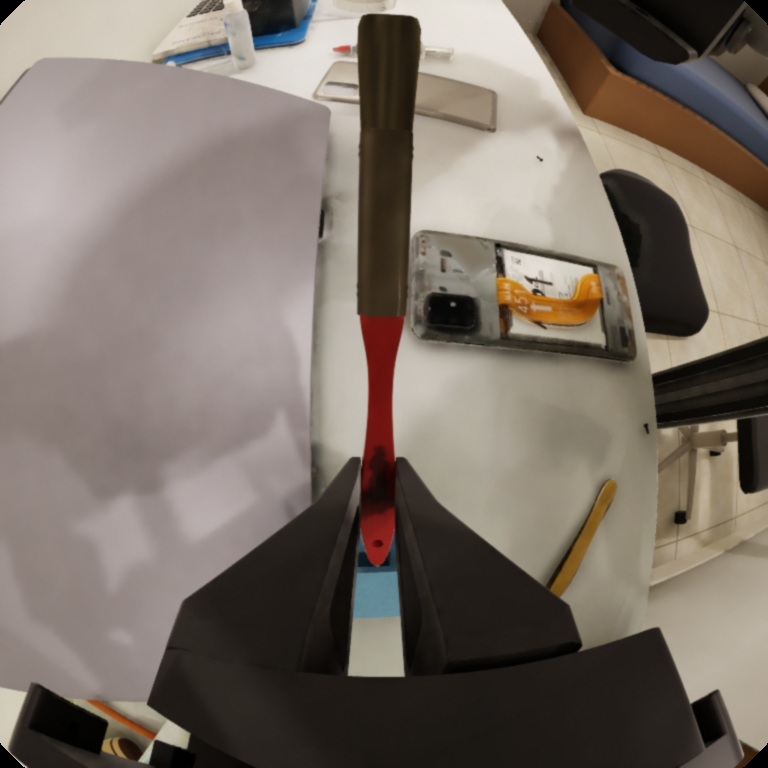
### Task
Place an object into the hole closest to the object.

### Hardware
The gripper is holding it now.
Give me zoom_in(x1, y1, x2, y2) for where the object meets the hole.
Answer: zoom_in(300, 470, 440, 610)
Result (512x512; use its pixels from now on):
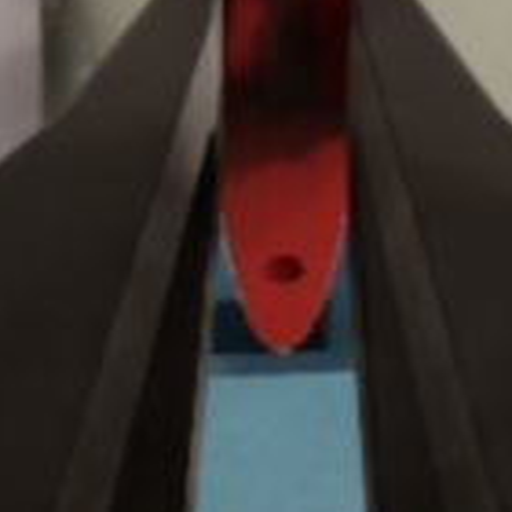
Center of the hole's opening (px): (265, 325)
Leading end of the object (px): (280, 335)
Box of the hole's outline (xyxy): [193, 296, 339, 355]
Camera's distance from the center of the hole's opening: 15.1 cm
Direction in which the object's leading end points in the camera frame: [-0.02, 0.90, 0.43]
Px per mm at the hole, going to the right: 9.1
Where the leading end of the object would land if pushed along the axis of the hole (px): (280, 347)
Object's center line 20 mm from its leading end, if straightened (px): (287, 211)
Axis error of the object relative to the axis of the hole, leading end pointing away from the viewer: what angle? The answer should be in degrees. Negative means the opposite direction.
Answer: 1
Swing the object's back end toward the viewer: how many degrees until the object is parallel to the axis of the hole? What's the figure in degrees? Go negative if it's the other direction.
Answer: -1
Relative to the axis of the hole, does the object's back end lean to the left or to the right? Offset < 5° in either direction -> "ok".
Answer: ok
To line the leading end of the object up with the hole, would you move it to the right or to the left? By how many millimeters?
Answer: 1.8 mm left
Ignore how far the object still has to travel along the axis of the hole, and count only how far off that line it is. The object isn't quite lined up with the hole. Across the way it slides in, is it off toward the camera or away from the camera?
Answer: toward
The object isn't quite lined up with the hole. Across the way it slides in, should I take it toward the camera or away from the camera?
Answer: away
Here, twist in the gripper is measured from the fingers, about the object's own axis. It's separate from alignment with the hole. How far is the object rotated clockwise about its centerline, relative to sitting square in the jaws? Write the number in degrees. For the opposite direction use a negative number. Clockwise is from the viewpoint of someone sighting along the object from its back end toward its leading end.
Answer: -3
